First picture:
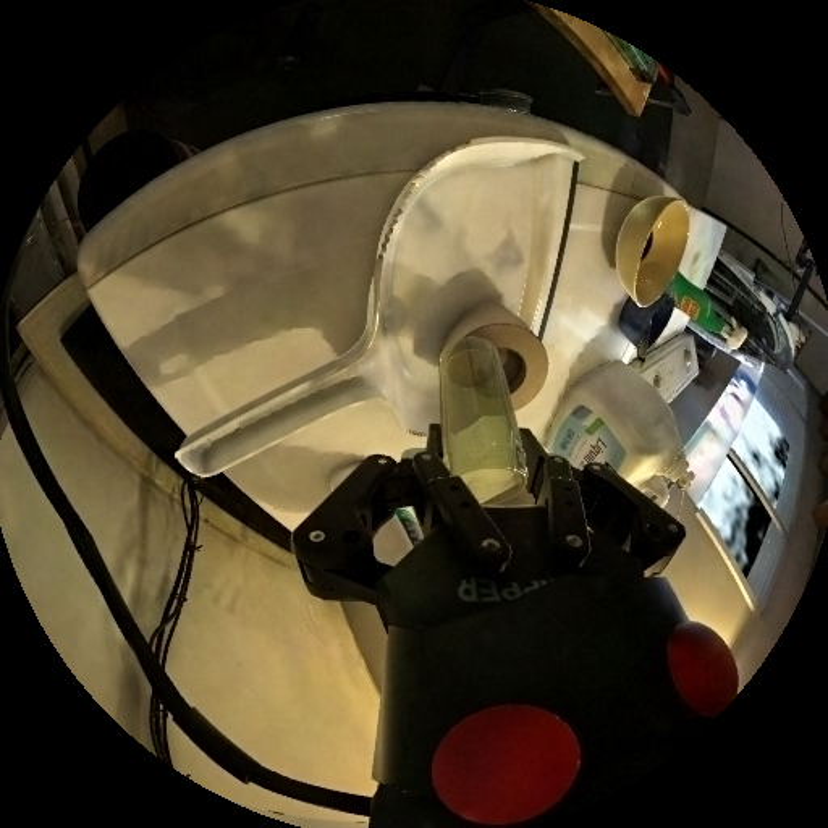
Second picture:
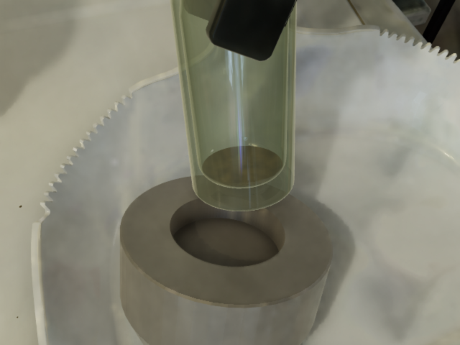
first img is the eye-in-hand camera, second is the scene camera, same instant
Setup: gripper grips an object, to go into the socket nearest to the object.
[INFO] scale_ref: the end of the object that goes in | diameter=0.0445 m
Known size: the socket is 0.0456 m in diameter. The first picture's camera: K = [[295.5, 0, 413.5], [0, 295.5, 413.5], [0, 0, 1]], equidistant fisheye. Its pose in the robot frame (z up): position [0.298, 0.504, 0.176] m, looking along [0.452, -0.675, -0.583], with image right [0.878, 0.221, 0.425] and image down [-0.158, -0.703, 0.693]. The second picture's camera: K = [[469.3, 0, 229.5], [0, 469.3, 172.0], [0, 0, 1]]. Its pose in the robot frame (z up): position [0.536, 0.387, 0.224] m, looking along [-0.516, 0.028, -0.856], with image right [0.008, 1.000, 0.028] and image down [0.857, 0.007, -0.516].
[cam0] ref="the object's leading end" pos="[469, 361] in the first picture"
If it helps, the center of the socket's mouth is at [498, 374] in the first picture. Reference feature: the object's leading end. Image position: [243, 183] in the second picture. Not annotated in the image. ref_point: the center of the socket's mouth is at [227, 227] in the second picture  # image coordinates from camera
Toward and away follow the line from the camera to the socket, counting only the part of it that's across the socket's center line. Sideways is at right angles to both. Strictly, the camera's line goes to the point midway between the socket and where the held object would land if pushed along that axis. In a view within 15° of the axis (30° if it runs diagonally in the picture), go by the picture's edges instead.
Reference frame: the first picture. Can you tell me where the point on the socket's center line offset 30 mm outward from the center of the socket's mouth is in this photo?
[506, 396]
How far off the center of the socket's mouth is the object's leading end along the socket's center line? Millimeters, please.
4.8 mm
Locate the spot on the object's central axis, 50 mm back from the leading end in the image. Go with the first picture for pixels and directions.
[476, 412]
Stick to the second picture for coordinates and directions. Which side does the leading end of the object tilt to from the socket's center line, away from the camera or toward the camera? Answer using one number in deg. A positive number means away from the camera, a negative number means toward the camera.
3
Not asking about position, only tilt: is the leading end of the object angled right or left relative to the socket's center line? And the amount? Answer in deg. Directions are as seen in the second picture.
right, 10°
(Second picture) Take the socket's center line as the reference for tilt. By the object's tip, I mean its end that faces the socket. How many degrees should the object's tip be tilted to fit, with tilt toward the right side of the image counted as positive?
-10°
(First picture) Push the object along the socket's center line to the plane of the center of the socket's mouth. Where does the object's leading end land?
[468, 358]
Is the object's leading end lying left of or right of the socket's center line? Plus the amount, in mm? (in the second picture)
right, 3.6 mm
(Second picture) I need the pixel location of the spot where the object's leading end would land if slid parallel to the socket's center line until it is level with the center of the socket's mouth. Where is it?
[241, 192]
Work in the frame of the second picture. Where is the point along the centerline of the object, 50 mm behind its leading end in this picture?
[237, 74]
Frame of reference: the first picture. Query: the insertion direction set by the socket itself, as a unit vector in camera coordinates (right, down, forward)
[0.03, -0.61, 0.79]
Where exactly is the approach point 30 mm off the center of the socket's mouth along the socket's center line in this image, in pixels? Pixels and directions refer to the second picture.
[237, 161]
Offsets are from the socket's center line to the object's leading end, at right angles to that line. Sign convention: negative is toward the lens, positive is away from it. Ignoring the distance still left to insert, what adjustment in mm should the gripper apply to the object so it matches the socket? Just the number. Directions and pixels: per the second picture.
-27.4
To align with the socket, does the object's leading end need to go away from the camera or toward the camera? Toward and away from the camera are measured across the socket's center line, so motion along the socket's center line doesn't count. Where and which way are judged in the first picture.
away
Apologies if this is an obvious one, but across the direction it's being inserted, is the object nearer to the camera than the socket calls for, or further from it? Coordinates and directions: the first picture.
nearer
